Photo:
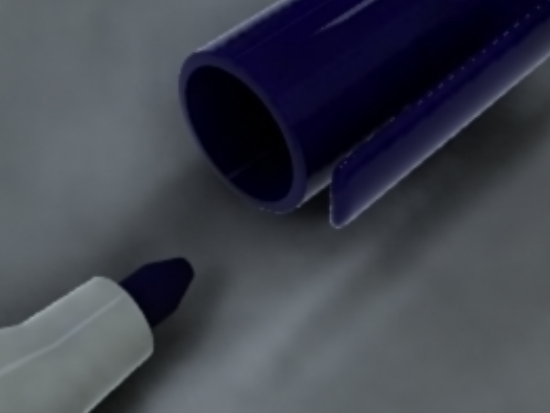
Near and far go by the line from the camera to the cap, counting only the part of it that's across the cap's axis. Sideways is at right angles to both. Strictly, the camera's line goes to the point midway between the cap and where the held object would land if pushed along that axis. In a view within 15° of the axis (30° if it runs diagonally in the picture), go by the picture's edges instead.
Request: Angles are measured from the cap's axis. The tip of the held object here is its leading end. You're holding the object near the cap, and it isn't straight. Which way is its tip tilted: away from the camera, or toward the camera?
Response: away
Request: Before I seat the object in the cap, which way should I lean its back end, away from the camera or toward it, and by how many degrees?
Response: Away from the camera, by 6 degrees.
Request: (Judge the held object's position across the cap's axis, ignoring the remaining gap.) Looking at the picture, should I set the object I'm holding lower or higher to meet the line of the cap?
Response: higher
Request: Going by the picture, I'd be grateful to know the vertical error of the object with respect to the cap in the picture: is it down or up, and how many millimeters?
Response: Down, 6 mm
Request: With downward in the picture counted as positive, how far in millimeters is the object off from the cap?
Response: +6 mm
